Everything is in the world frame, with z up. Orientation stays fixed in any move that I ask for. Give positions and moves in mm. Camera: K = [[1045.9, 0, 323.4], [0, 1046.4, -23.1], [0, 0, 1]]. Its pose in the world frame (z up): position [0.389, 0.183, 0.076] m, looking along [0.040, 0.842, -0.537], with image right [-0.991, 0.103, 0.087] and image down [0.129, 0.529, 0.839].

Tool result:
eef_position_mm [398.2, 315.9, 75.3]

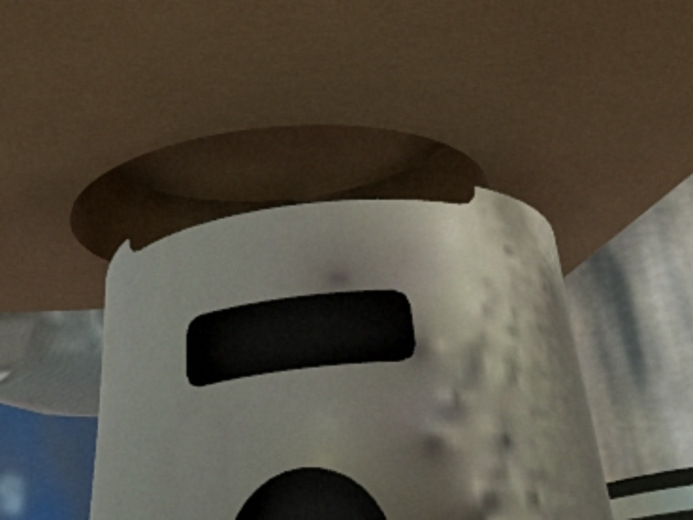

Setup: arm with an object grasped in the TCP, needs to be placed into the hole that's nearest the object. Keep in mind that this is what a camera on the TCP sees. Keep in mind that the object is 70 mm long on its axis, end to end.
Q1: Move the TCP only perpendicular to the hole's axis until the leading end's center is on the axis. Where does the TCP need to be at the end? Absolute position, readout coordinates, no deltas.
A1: [404.8, 322.8, 75.3]
